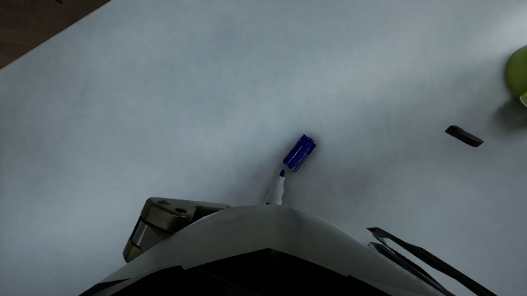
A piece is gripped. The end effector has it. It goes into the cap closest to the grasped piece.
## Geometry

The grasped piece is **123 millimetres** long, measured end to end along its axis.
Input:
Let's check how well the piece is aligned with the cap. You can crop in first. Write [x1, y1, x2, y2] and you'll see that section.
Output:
[230, 120, 330, 220]
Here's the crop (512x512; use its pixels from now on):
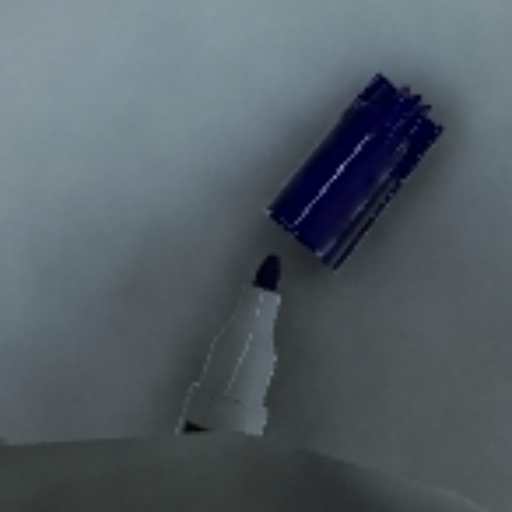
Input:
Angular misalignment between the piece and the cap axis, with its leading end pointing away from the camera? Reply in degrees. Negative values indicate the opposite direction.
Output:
3
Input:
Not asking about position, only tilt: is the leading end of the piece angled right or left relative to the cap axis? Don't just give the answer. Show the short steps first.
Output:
Leading end at (275, 253)
30 mm back along its center line: (227, 404)
If it were straight, that would be at (177, 374)
The difference has a component of 57.8 px right
At about 5.35 px/mm, that's 57.8 / 5.35 = 10.8 mm
Its rear end leans asin(10.8 / 30) = 21° that way, so its leading end points left
Answer: Left
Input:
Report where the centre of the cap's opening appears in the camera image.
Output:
(292, 232)
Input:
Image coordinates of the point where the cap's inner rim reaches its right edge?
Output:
(318, 253)
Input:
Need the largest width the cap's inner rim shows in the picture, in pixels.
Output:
64 px
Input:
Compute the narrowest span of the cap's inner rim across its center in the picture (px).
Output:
6 px
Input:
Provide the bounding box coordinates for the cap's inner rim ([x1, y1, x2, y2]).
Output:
[267, 212, 318, 253]
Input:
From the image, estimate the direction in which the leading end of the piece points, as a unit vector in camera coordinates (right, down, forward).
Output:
[0.32, -0.93, 0.18]
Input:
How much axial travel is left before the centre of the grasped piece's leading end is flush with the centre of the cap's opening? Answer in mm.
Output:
6.1 mm
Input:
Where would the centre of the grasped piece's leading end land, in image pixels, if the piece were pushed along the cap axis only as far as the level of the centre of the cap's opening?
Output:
(294, 229)
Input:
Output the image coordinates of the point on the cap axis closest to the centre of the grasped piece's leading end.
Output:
(274, 255)
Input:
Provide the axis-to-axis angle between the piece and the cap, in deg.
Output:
21°
